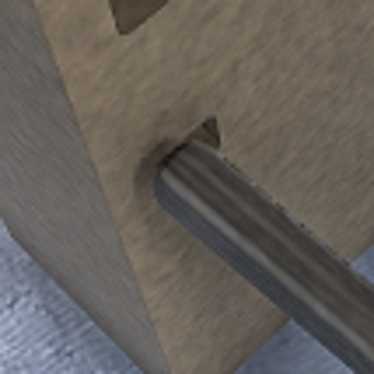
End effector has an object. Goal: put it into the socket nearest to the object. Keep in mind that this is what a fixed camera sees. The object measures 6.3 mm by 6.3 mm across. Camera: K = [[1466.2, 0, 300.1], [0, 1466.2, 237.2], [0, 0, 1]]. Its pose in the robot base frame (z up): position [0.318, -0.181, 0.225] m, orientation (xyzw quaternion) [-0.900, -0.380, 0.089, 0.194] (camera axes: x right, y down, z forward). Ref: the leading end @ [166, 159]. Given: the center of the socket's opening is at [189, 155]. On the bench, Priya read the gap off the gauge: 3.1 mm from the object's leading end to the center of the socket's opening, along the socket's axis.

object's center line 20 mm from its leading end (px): [323, 294]
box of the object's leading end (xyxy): [142, 128, 191, 190]
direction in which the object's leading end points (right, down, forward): [-0.76, -0.65, 0.02]
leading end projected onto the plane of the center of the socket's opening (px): [145, 139]
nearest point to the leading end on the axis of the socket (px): [209, 174]
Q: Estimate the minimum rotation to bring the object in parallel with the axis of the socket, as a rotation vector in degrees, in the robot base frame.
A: [0, -15, -7]
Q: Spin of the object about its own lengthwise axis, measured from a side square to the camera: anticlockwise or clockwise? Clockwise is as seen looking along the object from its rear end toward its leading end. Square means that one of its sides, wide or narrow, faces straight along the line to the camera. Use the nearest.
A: clockwise
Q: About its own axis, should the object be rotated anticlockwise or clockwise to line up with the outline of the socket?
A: anticlockwise
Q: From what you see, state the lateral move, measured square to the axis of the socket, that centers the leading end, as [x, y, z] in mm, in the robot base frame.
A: [0.0, 4.7, -9.6]
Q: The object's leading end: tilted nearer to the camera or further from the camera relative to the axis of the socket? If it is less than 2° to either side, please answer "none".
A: nearer
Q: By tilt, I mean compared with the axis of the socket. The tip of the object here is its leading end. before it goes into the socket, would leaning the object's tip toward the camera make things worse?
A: yes
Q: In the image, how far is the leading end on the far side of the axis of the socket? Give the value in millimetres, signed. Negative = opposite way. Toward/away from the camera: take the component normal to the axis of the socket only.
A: -10.5
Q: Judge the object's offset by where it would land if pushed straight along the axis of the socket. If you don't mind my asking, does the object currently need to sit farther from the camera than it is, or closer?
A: farther
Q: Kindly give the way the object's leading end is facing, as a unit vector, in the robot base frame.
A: [-0.96, -0.13, 0.26]
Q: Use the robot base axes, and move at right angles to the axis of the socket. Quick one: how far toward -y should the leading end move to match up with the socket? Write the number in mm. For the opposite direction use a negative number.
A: -4.7
